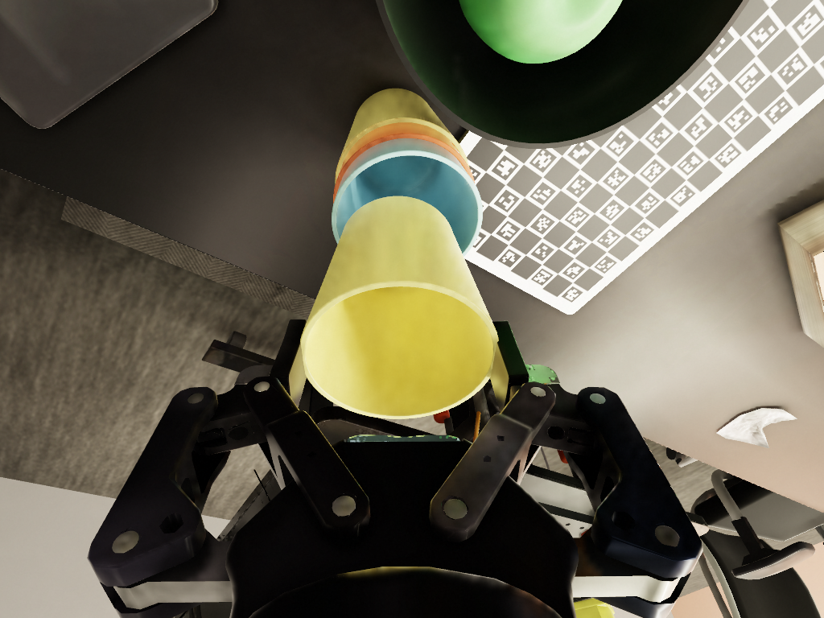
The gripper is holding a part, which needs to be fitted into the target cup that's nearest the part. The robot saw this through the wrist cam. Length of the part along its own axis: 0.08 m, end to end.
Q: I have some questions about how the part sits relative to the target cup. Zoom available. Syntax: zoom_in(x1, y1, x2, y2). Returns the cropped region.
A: zoom_in(250, 40, 580, 370)
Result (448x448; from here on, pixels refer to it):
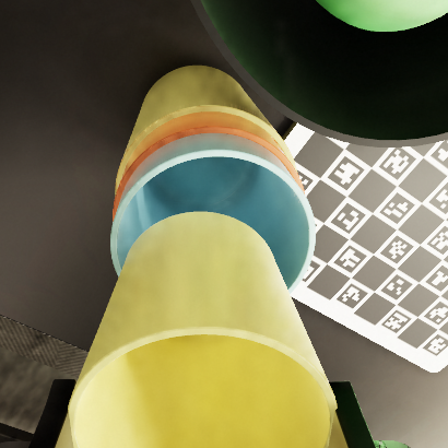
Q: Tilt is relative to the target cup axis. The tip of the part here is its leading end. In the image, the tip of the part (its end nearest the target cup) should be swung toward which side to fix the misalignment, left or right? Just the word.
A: left
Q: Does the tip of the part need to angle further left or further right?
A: Further left
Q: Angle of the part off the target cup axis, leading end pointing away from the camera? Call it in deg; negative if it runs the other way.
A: 1
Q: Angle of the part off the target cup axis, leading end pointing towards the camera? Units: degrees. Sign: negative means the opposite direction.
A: -1
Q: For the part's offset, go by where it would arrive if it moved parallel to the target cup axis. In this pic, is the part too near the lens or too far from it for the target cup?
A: Too far
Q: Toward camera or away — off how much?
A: 8.0 mm away from the camera.
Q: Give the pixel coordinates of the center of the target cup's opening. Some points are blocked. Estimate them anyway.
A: [214, 248]
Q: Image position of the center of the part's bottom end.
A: [200, 278]
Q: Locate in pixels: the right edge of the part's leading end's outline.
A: [275, 270]
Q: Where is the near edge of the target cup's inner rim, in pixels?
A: [203, 157]
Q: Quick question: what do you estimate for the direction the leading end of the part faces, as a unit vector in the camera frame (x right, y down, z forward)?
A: [-0.03, -0.66, 0.75]
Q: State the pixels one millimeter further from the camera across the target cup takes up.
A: 2.3
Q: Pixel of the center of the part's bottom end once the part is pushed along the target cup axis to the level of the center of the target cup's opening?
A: [199, 268]
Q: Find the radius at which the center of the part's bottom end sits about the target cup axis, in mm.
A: 10.4
